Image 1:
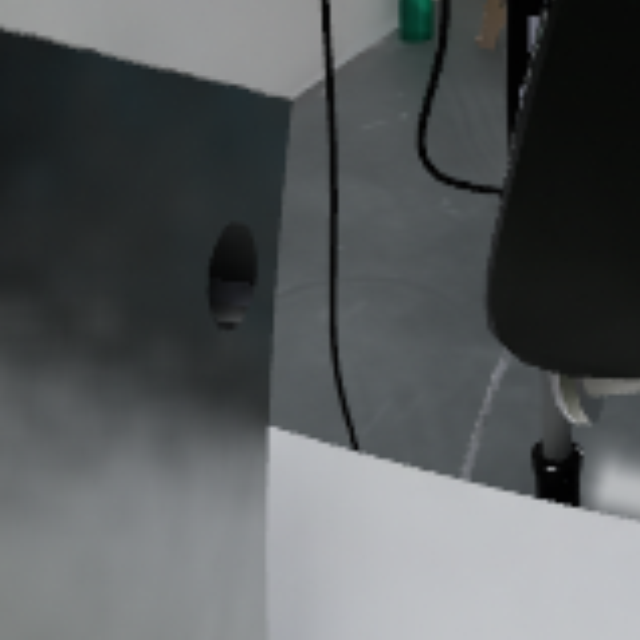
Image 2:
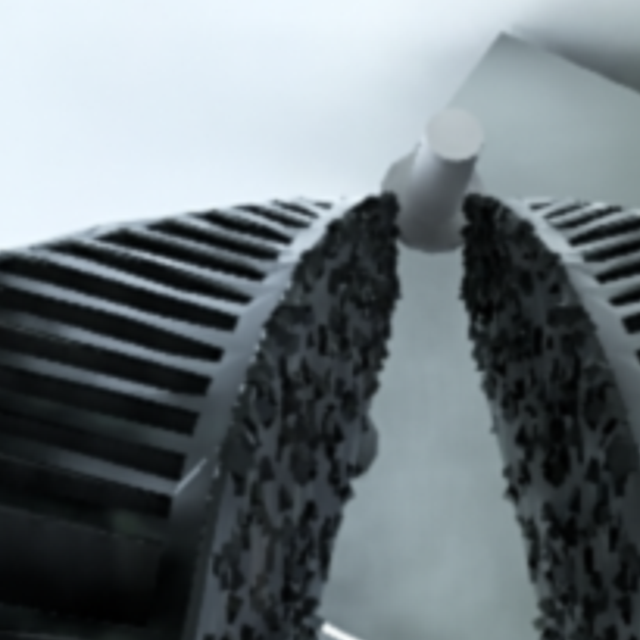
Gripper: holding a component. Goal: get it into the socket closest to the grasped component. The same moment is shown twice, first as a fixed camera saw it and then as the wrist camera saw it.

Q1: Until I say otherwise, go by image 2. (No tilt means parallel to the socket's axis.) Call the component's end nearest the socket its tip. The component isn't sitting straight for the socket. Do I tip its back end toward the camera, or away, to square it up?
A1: Away
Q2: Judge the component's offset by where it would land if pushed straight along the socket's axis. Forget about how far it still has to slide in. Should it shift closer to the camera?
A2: Yes
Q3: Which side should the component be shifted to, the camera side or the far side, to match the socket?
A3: The camera side, 2 mm.
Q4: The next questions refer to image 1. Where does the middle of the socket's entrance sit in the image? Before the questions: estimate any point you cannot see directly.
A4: [233, 276]
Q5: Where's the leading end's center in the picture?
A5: [559, 371]
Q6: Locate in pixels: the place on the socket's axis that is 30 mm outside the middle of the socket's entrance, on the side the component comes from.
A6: [634, 325]
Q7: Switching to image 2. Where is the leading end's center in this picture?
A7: [429, 211]
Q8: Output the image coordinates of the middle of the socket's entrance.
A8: [325, 439]
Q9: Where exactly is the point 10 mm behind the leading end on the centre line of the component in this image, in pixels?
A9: [452, 141]
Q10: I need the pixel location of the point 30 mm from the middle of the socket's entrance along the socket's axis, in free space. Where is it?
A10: [376, 177]
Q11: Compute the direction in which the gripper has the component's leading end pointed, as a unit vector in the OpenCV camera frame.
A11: [-0.17, 0.51, 0.85]
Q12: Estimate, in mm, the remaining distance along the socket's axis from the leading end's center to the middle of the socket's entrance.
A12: 26 mm
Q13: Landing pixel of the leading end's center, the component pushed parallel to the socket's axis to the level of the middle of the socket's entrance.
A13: [380, 428]
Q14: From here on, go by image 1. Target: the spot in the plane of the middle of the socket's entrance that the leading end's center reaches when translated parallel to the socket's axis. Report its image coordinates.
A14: [211, 322]
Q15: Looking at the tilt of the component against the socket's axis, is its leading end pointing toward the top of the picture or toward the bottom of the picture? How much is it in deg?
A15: Down, 11 degrees
